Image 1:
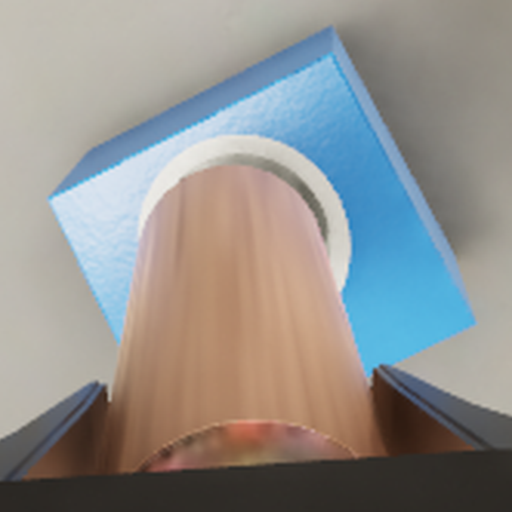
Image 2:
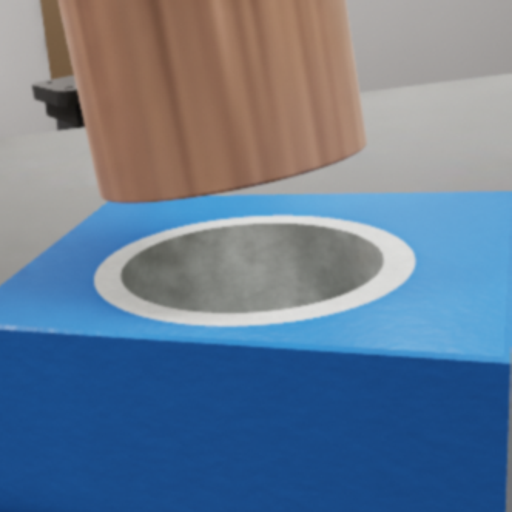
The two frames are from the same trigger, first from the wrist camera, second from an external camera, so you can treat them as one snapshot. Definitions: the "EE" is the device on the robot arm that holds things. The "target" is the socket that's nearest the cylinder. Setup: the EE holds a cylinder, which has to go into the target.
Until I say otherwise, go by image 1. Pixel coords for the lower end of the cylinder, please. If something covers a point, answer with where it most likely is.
(230, 258)

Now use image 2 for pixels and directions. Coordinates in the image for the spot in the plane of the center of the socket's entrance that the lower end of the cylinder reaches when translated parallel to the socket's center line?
(236, 270)

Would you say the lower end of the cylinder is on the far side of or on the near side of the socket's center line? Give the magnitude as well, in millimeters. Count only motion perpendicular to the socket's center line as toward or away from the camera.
3.6 mm to the near side

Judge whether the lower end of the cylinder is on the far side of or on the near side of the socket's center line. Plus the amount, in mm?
3.6 mm to the near side

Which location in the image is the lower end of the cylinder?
(228, 169)

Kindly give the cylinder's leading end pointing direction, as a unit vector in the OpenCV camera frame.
[0.23, 0.95, 0.22]

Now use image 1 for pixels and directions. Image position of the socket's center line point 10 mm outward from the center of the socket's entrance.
(238, 259)

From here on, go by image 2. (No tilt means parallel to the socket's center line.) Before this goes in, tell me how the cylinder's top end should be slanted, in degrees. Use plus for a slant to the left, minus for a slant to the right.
-6°

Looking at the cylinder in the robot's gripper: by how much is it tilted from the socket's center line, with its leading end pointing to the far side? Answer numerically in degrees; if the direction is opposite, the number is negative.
-6

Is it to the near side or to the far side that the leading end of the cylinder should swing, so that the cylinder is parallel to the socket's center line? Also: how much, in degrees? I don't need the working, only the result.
6 degrees to the far side

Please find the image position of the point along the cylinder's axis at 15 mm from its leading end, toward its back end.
(212, 80)

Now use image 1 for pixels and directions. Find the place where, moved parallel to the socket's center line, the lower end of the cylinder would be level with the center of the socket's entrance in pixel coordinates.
(238, 226)

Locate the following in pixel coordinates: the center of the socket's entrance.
(242, 242)

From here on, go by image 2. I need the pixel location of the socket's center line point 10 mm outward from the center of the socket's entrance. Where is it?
(243, 209)

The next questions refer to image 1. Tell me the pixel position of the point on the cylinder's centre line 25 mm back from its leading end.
(233, 312)

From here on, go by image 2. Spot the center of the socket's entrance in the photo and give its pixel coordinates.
(247, 262)
